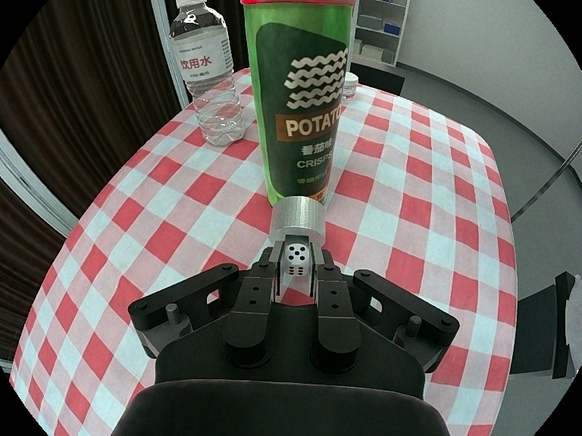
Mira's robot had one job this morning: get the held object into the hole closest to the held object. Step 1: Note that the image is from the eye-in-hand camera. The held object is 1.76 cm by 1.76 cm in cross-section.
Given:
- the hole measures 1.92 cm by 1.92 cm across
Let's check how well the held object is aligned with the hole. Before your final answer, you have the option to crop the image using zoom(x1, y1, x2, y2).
zoom(240, 200, 340, 300)
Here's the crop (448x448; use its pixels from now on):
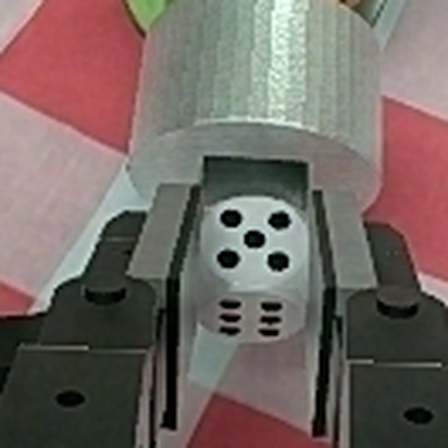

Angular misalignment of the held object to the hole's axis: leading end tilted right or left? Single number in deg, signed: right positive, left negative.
-1

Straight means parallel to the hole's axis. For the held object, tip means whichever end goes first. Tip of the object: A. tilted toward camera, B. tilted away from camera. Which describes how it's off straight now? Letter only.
B

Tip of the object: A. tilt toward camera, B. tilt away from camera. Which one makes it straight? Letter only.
A

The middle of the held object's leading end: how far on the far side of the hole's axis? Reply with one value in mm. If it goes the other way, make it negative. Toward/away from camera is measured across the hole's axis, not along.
-1.7

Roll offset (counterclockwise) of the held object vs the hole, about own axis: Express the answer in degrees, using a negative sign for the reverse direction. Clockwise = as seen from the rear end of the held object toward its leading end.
0
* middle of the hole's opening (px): (253, 185)
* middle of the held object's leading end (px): (255, 224)
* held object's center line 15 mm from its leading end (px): (251, 303)
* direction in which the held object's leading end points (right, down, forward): [0.06, -0.74, 0.67]
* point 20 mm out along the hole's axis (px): (245, 296)
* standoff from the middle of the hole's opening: 8.0 mm
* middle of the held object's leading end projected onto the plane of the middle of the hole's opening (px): (258, 180)
